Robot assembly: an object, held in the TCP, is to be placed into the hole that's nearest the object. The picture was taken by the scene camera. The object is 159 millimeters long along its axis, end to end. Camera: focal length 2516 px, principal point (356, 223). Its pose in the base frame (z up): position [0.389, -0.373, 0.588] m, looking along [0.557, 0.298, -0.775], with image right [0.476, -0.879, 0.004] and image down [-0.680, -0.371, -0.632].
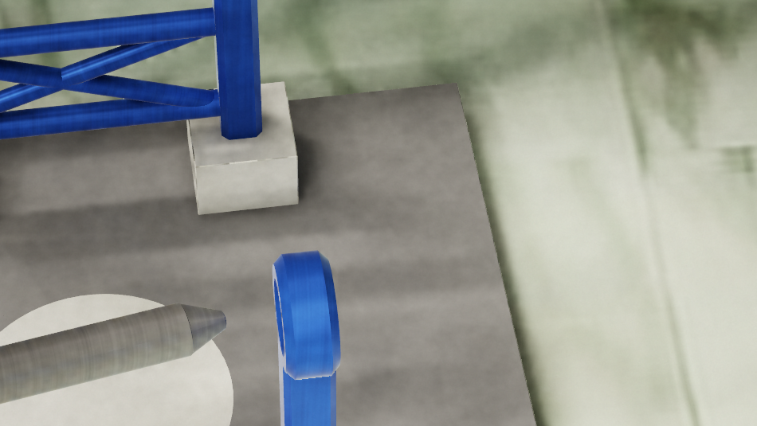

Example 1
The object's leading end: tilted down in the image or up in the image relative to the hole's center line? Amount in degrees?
7.3 degrees up
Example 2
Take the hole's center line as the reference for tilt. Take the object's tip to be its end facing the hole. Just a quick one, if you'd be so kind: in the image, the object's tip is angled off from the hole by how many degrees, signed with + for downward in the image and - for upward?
-7.3°
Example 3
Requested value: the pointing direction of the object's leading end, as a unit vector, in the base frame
[0.76, -0.64, -0.09]
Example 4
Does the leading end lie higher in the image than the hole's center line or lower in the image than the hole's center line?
higher
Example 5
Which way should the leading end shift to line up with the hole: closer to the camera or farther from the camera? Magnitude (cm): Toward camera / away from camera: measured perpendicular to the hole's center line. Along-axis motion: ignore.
Hard to tell from this view: probably between 0.7 cm closer and 0.9 cm farther. I'd look again from closer, or from another side.
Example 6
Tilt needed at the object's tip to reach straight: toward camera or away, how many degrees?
Toward, 12.5°
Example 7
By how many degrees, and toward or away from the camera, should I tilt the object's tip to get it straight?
12.5 degrees, toward the camera.
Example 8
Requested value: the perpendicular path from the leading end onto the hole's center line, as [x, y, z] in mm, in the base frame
[-0.1, 0.0, -1.7]
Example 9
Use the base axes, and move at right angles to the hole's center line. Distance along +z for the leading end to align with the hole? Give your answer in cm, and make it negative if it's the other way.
-0.2
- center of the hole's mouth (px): (279, 318)
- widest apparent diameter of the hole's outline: 75 px
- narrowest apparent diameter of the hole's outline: 4 px
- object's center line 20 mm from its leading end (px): (137, 341)
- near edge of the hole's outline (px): (281, 317)
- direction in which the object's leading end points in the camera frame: [0.92, -0.22, 0.31]
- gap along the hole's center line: 1.2 cm
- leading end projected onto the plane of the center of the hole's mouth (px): (279, 313)
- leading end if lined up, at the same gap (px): (224, 324)
